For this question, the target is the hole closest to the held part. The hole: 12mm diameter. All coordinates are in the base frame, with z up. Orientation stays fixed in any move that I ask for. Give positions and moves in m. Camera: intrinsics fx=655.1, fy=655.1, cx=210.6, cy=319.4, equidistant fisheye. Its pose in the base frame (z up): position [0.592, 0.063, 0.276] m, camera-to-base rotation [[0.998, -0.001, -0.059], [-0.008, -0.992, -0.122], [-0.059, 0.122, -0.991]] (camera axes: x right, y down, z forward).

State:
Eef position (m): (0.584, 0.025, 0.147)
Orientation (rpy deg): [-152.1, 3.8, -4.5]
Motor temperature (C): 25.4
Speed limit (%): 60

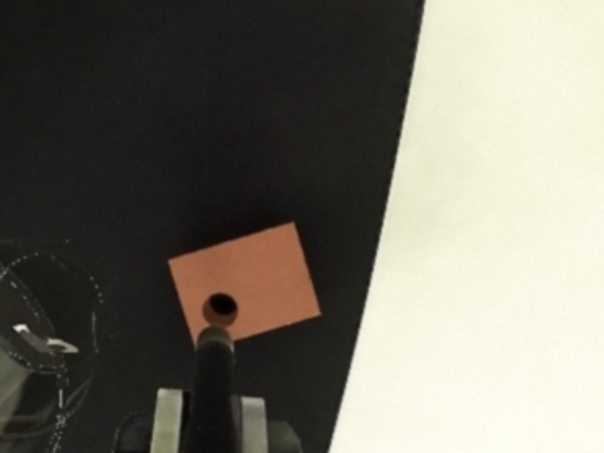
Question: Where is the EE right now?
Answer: (0.584, 0.025, 0.147)
